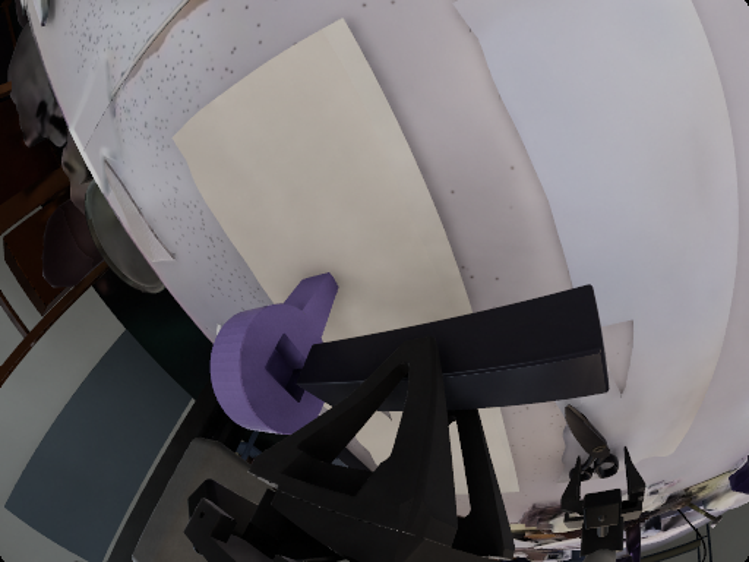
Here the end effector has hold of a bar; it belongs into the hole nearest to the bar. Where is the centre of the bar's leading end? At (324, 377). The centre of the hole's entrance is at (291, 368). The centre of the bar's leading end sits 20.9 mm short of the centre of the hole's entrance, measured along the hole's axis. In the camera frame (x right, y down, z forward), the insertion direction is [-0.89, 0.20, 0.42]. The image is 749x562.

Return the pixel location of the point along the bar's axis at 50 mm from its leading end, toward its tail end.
(392, 373)
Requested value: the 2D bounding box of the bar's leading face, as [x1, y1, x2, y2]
[294, 343, 350, 410]
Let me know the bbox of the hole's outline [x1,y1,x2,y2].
[264, 332, 313, 403]
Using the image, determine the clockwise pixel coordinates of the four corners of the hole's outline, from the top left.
(283, 332), (313, 368), (299, 403), (264, 368)
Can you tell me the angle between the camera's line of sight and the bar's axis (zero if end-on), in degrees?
40°
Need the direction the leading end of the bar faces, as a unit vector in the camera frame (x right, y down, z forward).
[-0.75, 0.25, 0.61]
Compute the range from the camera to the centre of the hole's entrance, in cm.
19.9 cm
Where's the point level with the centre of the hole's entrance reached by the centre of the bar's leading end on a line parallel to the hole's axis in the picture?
(297, 379)
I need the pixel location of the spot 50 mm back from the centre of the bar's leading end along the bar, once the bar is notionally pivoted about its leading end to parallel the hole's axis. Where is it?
(404, 372)
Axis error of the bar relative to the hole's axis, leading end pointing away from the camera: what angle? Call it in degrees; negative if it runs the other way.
14
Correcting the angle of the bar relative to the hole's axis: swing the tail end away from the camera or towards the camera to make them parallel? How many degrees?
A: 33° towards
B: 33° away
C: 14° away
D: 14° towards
C
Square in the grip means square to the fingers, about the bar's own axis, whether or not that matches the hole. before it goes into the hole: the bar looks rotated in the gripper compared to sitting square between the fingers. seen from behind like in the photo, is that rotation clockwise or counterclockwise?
counterclockwise
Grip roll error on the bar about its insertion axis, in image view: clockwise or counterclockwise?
counterclockwise
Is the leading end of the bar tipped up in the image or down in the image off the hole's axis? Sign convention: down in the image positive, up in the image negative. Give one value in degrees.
0
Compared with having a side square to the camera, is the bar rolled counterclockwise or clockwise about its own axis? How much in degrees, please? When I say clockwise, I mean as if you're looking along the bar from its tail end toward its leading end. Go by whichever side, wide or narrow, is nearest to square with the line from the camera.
Clockwise, 30°
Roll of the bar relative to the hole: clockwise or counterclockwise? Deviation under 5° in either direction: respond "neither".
Counterclockwise
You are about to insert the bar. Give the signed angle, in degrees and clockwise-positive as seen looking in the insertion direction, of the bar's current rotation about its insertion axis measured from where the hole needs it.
-8°
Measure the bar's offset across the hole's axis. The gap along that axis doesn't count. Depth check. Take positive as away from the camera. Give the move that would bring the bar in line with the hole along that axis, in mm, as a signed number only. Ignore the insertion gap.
-5.1
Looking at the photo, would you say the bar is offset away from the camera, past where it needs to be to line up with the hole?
Yes
